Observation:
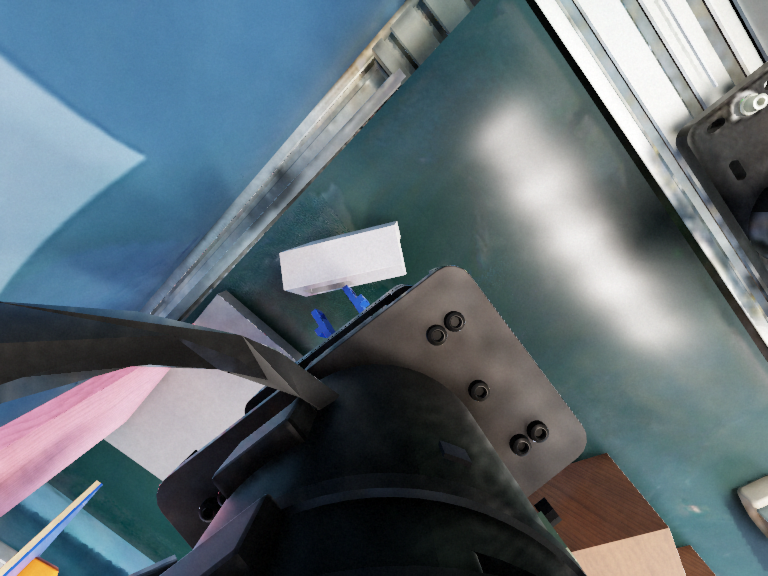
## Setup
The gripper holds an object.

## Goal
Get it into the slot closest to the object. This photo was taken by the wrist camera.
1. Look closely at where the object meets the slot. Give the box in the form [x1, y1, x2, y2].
[270, 260, 380, 370]
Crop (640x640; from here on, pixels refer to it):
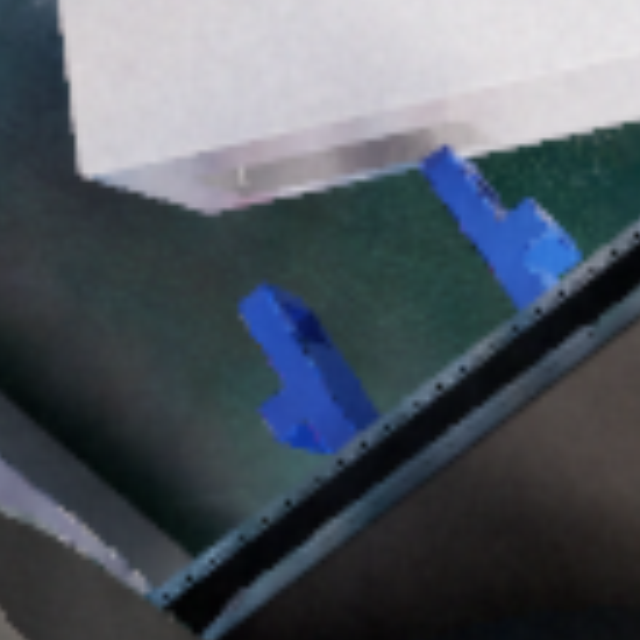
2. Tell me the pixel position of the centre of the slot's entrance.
[347, 160]
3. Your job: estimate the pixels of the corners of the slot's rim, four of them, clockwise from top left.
[188, 179], [461, 119], [497, 142], [244, 197]
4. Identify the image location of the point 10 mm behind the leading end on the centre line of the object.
[401, 297]
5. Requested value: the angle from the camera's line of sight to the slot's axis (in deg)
77
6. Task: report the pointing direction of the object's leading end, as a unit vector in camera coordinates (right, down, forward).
[-0.57, -0.74, 0.35]
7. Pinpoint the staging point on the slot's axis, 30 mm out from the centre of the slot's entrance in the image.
[386, 414]
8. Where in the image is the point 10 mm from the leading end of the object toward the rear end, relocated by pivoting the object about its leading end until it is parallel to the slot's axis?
[370, 315]
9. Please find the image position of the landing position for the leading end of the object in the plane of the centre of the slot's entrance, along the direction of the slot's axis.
[346, 160]
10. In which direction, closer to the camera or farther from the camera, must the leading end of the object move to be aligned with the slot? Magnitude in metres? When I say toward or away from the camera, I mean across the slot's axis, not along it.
Can't tell exactly from this view: probably between 0.0090 m closer and 0.0040 m farther. I'd look again from closer, or from another side.
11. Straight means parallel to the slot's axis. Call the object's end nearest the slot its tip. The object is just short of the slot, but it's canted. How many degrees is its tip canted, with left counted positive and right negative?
+23°
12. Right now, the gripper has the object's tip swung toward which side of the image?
Left
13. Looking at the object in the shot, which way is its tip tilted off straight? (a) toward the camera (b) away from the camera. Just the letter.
b
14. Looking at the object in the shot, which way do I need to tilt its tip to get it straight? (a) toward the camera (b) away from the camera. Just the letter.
a
